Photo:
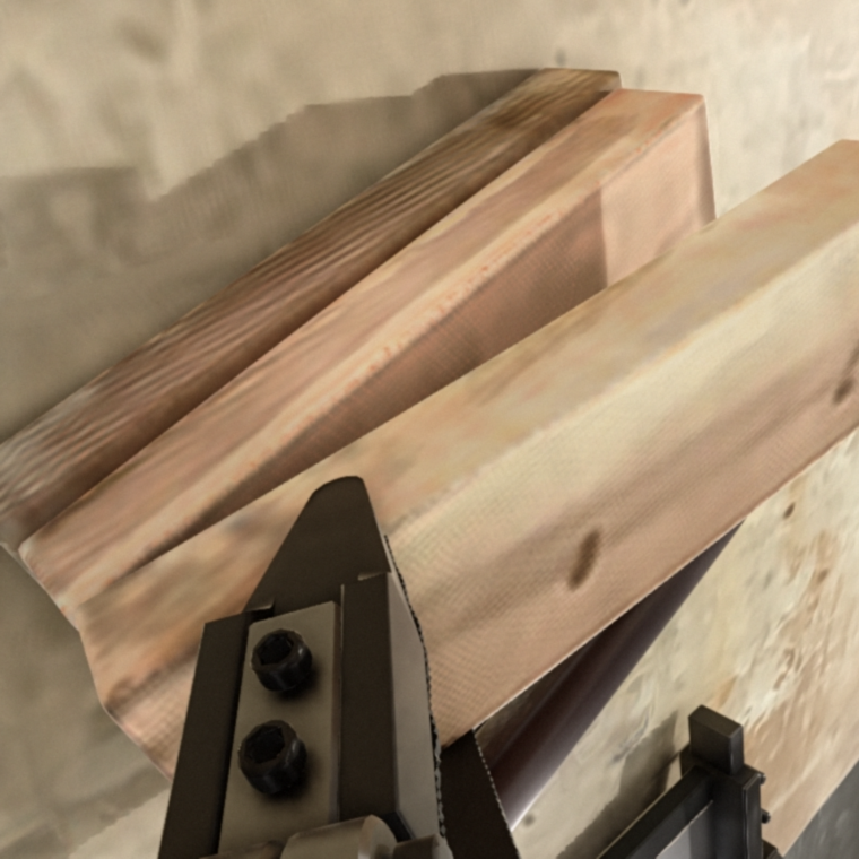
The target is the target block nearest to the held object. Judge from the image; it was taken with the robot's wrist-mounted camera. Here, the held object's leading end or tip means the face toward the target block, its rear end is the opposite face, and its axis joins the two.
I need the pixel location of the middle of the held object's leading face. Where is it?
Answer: (550, 433)

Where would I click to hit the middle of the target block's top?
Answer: (485, 399)

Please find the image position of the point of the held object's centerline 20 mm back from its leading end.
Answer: (627, 479)

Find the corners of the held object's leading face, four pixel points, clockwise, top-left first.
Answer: (68, 606), (840, 132), (845, 328), (212, 785)

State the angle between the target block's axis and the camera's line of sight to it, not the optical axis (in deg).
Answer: 49.8 degrees

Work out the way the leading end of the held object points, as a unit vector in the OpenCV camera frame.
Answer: [-0.51, -0.36, 0.78]

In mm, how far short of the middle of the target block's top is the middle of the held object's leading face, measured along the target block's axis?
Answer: 15 mm

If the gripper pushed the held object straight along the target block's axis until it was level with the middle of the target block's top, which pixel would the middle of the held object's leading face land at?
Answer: (490, 407)

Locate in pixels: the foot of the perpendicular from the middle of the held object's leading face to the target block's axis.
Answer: (546, 425)

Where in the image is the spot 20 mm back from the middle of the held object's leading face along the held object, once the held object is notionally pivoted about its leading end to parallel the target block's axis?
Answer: (642, 474)

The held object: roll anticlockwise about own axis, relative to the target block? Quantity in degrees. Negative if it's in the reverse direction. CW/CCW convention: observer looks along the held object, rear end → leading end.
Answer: -3.6

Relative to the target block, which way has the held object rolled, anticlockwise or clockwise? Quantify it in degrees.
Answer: clockwise, 3.6 degrees

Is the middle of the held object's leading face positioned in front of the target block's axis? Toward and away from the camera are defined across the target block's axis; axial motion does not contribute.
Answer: no

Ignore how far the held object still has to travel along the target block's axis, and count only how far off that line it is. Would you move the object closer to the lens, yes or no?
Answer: Yes

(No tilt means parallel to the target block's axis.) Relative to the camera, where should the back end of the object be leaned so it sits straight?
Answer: Away from the camera

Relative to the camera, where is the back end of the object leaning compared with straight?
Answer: Toward the camera

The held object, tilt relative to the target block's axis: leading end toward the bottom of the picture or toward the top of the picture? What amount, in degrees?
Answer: up, 4.7 degrees
